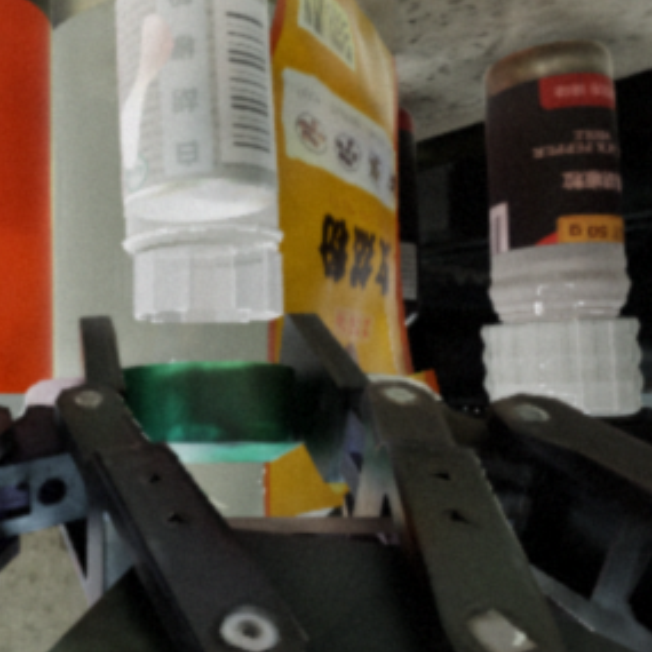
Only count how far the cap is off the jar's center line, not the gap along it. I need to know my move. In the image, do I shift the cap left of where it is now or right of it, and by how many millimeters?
Right of it, 1.7 mm
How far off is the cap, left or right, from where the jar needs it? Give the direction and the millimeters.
1.7 mm left
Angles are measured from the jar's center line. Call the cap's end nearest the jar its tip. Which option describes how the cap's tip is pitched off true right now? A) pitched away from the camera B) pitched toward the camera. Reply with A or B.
A
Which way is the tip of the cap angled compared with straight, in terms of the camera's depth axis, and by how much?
Away from the camera, 4°
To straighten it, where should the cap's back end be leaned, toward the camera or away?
It should be leaned away from the camera.
